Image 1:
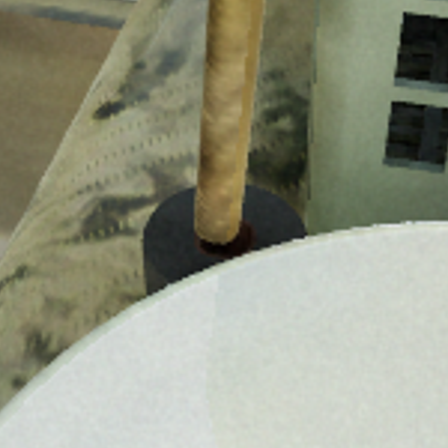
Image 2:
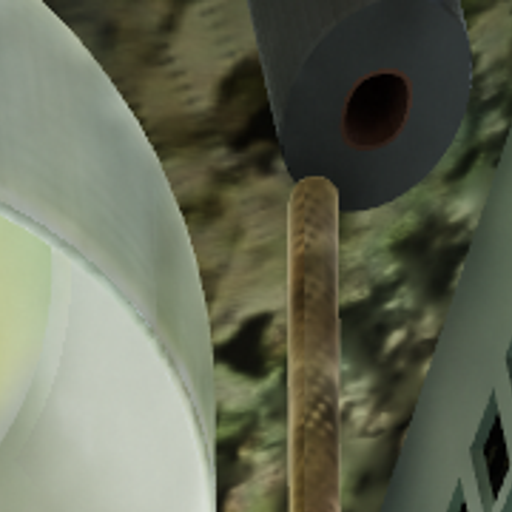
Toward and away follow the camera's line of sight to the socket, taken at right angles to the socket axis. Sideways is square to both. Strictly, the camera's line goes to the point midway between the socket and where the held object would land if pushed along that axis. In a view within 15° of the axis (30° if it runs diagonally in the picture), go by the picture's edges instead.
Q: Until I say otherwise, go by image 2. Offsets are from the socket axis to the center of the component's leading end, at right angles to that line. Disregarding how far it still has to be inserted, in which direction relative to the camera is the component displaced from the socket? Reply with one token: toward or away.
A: toward
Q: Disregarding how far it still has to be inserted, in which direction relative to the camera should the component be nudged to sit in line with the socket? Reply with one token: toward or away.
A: away
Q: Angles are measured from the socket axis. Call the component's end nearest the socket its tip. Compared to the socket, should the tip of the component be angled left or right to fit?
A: Left.
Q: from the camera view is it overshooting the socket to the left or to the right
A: to the left
